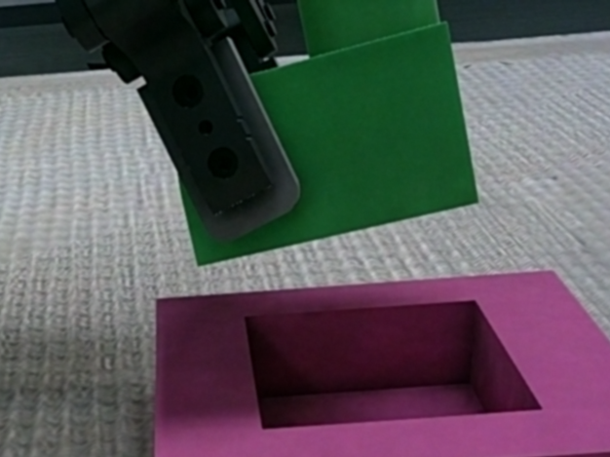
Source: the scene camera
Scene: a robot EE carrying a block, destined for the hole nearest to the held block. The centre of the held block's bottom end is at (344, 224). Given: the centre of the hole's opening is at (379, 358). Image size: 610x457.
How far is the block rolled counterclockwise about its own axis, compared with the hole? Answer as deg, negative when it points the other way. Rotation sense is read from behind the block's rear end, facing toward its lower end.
-11

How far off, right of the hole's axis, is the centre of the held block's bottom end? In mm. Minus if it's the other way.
-8.8

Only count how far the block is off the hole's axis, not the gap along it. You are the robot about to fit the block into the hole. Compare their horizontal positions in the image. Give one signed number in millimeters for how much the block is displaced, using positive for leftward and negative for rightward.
+8.8 mm

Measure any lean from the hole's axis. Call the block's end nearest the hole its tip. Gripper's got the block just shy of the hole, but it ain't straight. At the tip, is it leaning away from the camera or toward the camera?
Toward

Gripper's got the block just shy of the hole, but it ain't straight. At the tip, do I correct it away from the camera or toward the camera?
Away

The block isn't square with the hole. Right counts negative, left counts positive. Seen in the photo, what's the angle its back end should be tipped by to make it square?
-12°

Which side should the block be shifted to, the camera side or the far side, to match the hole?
The camera side, 5.3 mm.

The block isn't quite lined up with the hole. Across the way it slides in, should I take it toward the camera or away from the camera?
toward
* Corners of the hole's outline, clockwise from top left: (244, 316), (476, 300), (543, 409), (261, 429)
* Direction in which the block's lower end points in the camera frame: [0.23, 0.94, 0.24]
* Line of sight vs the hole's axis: 64°
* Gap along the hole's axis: 33.8 mm
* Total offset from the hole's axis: 10.3 mm
